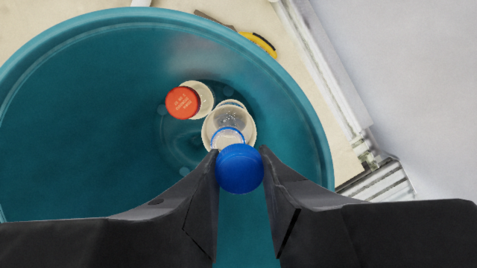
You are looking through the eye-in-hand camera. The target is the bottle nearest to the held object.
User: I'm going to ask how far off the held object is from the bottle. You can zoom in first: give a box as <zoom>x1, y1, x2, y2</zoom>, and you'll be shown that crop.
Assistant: <zoom>180, 80, 280, 180</zoom>
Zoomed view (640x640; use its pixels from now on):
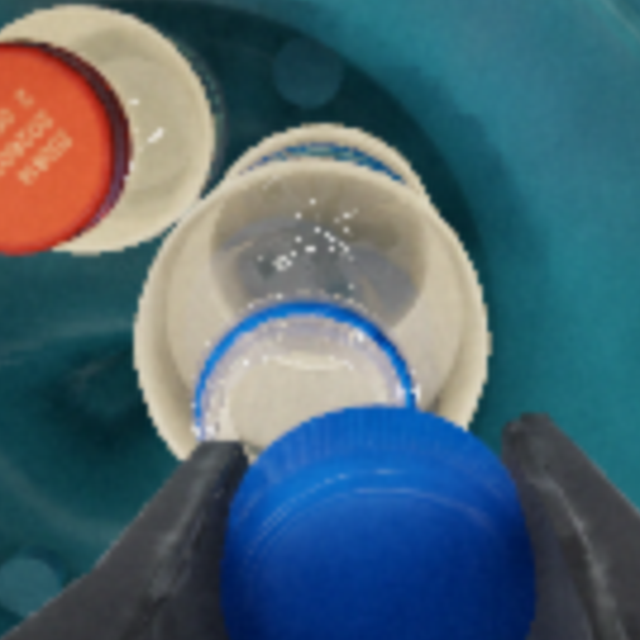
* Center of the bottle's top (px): [302, 435]
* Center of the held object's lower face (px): [376, 540]
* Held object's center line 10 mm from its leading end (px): [379, 590]
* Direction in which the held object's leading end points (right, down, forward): [-0.02, -0.34, 0.94]
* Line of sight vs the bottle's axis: 16 degrees
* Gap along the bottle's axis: 36 mm
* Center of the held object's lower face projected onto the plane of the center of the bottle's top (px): [368, 445]
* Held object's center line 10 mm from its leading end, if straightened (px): [379, 577]
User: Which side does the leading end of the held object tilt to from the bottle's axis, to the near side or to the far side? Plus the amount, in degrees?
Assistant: 8 degrees to the near side
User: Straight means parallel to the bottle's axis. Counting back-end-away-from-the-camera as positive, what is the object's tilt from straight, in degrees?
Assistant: 8 degrees
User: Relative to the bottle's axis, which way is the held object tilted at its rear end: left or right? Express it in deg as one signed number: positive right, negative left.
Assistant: 0
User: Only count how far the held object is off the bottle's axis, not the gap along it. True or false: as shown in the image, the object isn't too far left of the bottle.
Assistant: True
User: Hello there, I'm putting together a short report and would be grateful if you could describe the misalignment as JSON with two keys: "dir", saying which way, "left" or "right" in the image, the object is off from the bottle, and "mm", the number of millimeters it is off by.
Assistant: {"dir": "right", "mm": 9}
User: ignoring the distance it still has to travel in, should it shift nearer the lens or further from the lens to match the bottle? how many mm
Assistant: nearer the lens, 1 mm
